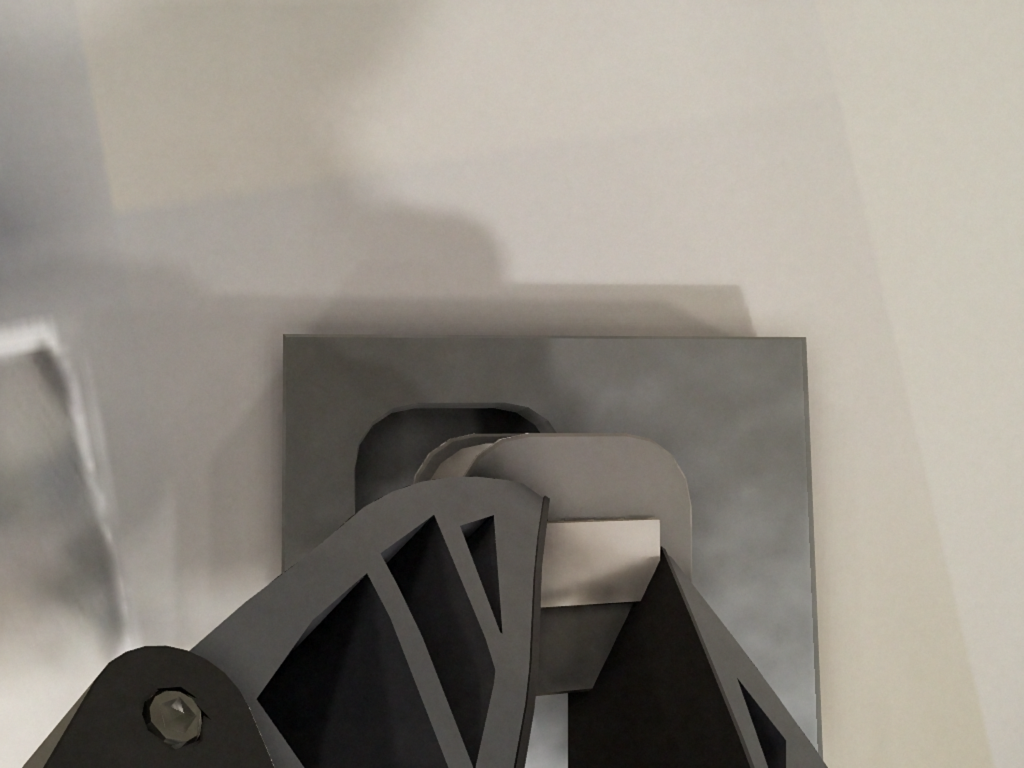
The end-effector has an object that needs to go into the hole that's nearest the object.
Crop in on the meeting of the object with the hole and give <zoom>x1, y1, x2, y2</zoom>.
<zoom>170, 240, 680, 750</zoom>
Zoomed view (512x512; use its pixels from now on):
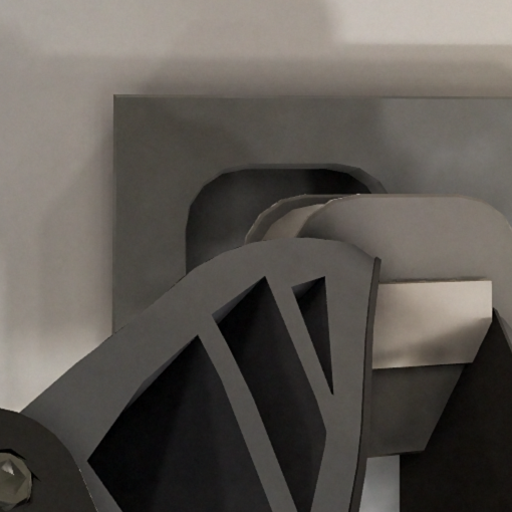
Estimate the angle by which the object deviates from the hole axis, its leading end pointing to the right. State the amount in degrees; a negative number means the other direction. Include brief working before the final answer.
Leading end at (346, 304)
20 mm back along its center line: (411, 323)
If it were straight, that would be at (374, 316)
The difference has a component of 37.5 px to the right
At about 9.46 px/mm, that's 37.5 / 9.46 = 4.0 mm
Its back end leans asin(4.0 / 20) = 12° that way, so its leading end points to the left
Answer: -12
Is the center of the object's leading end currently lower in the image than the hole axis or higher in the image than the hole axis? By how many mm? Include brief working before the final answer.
Leading end at (346, 304), hole at (293, 270)
Gap along the axis ≈ 24.6 mm
Pushed straight in, it lands at (322, 293)
Its miss has a component of 22.5 px toward the bottom of the picture
Scale that way ≈ 6.87 px/mm
Offset = 22.5 / 6.87 = 3.3 mm
Answer: 3.3 mm lower
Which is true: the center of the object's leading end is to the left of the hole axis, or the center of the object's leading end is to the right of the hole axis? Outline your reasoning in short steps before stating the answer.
Leading end at (346, 304), hole at (293, 270)
Gap along the axis ≈ 24.6 mm
Pushed straight in, it lands at (322, 293)
Its miss has a component of 29.4 px to the right
Scale that way ≈ 6.78 px/mm
Offset = 29.4 / 6.78 = 4.3 mm
Answer: Right
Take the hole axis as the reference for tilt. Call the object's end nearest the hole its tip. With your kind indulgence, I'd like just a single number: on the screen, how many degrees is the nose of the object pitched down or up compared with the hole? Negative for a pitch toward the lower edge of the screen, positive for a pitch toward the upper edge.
+2°
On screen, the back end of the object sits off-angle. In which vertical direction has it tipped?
Down
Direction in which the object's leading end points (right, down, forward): [-0.33, 0.05, 0.94]
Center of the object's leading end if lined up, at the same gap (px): (312, 277)
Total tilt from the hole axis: 12 deg
